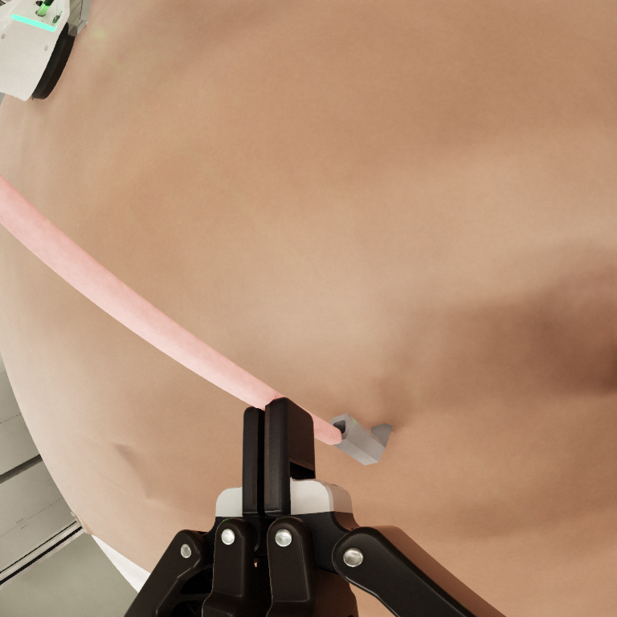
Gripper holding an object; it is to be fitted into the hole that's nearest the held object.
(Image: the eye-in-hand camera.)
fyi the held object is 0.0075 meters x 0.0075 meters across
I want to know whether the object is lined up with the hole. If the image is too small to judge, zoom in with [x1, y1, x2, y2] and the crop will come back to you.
[280, 390, 380, 490]
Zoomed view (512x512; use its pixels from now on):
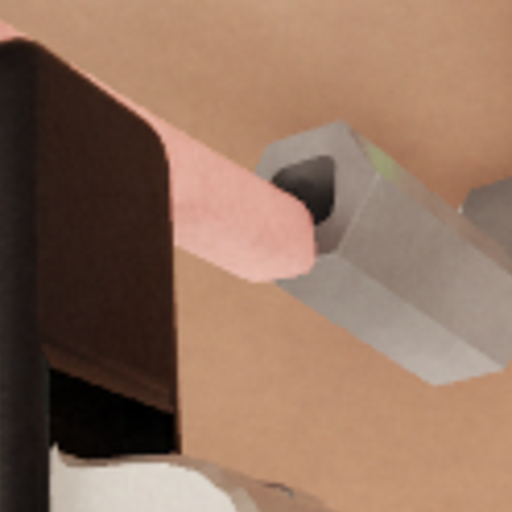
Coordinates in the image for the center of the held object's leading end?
[285, 246]
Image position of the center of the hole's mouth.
[300, 195]
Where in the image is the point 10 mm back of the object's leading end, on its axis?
[243, 224]
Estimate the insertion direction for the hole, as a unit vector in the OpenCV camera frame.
[0.62, 0.65, 0.44]
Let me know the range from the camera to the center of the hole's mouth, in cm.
16.3 cm
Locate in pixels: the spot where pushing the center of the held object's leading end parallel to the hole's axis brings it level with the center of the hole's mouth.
[293, 252]
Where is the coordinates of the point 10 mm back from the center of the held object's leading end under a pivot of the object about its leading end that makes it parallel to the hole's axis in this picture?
[223, 203]
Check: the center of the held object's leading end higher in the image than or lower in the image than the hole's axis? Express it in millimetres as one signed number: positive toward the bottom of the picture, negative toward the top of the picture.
+5
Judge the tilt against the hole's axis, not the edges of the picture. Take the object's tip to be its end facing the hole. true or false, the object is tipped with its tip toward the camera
false
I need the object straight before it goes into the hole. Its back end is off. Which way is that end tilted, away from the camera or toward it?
Toward the camera.
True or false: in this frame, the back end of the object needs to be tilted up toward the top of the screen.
True
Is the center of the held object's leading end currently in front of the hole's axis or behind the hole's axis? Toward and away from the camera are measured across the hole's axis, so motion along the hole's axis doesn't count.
in front
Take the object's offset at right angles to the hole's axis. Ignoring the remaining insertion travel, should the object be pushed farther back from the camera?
Yes.
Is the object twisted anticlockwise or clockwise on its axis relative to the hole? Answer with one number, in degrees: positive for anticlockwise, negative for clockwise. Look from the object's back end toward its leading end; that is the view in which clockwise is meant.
+1
